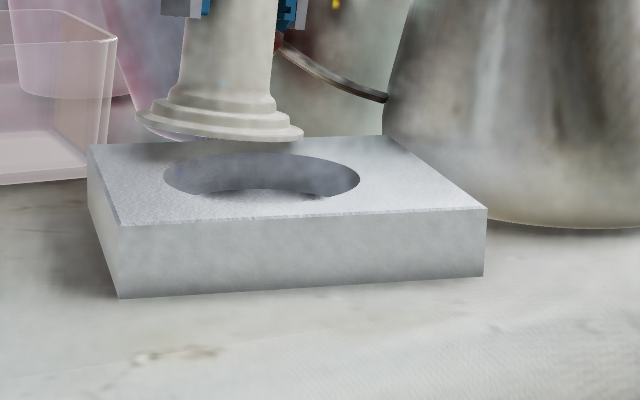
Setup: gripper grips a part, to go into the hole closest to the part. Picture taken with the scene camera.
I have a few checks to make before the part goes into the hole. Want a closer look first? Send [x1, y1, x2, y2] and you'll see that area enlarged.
[40, 0, 430, 390]
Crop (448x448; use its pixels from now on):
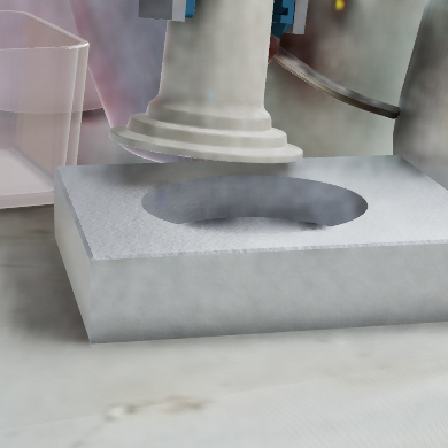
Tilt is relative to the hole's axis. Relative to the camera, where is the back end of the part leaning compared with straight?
Away from the camera
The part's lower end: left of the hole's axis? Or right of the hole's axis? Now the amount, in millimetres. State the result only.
12 mm left
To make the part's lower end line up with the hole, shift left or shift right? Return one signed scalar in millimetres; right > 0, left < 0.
12
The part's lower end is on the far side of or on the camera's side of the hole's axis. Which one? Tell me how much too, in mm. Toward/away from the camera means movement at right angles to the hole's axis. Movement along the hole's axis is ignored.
34 mm to the far side
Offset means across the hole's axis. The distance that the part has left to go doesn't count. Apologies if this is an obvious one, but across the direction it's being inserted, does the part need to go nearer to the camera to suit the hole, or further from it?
nearer
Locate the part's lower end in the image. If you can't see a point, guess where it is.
(205, 147)
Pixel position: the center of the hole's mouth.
(254, 202)
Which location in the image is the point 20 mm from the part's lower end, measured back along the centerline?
(214, 70)
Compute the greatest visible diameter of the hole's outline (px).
226
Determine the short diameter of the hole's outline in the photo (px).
58
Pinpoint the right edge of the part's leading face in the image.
(302, 157)
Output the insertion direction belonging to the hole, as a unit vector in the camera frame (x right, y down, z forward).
[-0.03, 0.96, 0.27]
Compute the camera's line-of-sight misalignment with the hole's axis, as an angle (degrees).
75
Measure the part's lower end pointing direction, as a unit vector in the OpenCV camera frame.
[-0.12, 0.98, 0.16]
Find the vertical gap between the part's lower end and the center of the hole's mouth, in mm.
6
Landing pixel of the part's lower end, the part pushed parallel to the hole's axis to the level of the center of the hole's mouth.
(205, 168)
